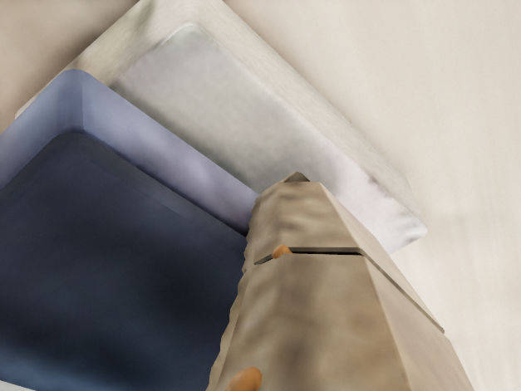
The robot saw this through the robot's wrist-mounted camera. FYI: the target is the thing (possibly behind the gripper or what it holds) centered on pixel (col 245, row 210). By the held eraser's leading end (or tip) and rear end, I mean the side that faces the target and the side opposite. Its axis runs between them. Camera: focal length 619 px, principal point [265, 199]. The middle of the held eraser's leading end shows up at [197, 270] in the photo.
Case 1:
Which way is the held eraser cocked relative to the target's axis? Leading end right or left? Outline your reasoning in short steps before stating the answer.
Leading end at [197, 270]
20 mm back along its center line: [210, 330]
If it were straight, that would be at [204, 335]
The difference has a component of 6.3 px right
At about 4.04 px/mm, that's 6.3 / 4.04 = 1.6 mm
Its rear end leans asin(1.6 / 20) = 5° that way, so its leading end points left
Answer: left

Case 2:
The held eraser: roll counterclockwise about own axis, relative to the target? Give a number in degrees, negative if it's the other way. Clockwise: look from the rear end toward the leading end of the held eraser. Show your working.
Across its leading end, its midline runs from [125, 327] to [279, 206]
Matched to the target, that would run from [124, 326] to [280, 206]
So it's rolled about 1° counterclockwise
Answer: 1

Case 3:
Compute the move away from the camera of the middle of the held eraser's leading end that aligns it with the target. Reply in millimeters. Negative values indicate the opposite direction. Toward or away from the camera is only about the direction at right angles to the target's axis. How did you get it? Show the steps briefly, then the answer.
Leading end at [197, 270], target at [245, 210]
Gap along the axis ≈ 10.8 mm
Pushed straight on, it lands at [194, 238]
Its miss has a component of 20.4 px away from the camera
Scale that way ≈ 2.24 px/mm
Offset = 20.4 / 2.24 = 9.1 mm
Answer: -9.1

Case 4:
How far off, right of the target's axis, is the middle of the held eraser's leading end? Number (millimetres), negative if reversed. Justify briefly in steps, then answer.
Leading end at [197, 270], target at [245, 210]
Gap along the axis ≈ 10.8 mm
Pushed straight on, it lands at [194, 238]
Its miss has a component of 54.5 px left
Scale that way ≈ 3.61 px/mm
Offset = 54.5 / 3.61 = 15.1 mm
Answer: -15.1

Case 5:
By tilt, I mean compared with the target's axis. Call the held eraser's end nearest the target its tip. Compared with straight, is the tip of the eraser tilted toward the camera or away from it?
The tip is tilted 6° away from the camera.

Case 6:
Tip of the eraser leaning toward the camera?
No

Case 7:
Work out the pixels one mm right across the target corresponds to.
3.7

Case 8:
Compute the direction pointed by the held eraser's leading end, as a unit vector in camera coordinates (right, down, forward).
[-0.23, -0.67, 0.71]

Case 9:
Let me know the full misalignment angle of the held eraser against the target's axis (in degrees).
7°
